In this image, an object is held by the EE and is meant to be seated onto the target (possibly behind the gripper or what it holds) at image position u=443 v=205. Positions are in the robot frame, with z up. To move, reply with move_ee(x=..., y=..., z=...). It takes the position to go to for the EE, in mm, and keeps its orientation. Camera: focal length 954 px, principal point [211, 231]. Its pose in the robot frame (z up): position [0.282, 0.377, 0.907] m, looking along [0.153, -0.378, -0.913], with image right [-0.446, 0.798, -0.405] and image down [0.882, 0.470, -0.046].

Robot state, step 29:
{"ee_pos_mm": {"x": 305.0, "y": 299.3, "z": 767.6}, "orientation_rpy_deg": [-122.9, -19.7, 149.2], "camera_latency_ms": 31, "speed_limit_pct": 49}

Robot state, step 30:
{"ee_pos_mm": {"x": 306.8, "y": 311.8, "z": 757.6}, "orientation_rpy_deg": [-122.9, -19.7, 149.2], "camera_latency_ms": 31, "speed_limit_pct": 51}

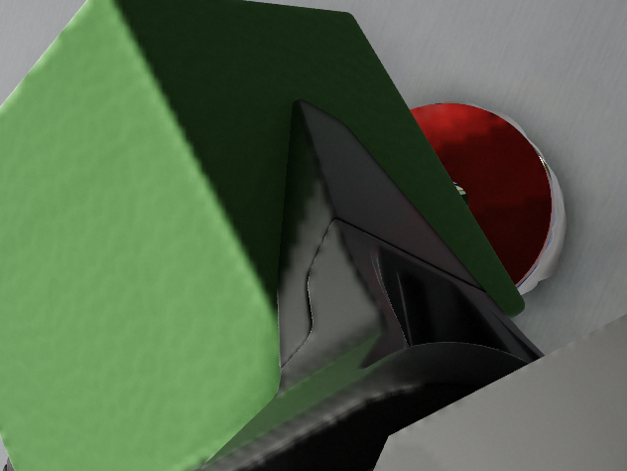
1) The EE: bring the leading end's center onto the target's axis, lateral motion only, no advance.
move_ee(x=290.4, y=325.8, z=757.6)
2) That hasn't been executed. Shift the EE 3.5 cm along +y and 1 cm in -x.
move_ee(x=296.8, y=346.8, z=757.6)
